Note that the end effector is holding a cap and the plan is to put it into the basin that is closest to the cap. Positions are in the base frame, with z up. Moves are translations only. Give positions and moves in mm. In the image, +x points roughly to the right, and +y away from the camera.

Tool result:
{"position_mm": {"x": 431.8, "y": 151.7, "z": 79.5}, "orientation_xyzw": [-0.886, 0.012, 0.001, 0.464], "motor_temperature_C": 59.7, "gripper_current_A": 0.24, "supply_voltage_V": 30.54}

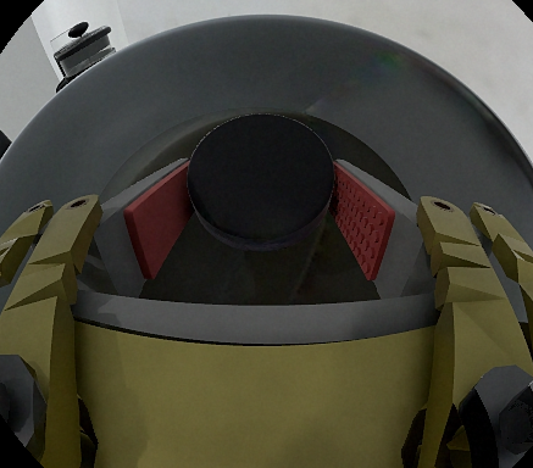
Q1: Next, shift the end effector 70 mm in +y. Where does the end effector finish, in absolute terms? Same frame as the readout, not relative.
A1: {"x": 431.8, "y": 221.7, "z": 79.5}

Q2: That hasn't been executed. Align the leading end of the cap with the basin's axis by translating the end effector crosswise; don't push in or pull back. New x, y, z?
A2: {"x": 420.1, "y": 153.9, "z": 79.5}
